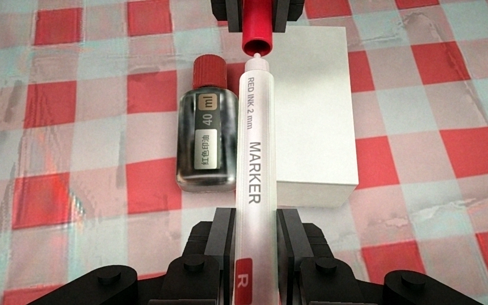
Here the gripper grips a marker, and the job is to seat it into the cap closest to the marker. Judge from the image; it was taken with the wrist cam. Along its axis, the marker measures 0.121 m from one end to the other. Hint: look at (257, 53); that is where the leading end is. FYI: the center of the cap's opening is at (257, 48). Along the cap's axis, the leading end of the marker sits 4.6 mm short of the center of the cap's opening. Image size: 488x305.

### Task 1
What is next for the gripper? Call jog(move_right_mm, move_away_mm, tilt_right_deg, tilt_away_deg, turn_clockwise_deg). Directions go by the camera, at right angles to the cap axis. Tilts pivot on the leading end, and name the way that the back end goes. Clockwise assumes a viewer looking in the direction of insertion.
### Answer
jog(0.0, 2.1, 0, 5, 0)
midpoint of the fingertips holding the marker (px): (256, 243)
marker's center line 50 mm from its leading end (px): (256, 154)
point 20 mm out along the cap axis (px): (256, 86)
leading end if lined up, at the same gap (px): (257, 56)
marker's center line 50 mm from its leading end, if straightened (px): (255, 158)
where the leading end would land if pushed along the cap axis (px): (257, 45)
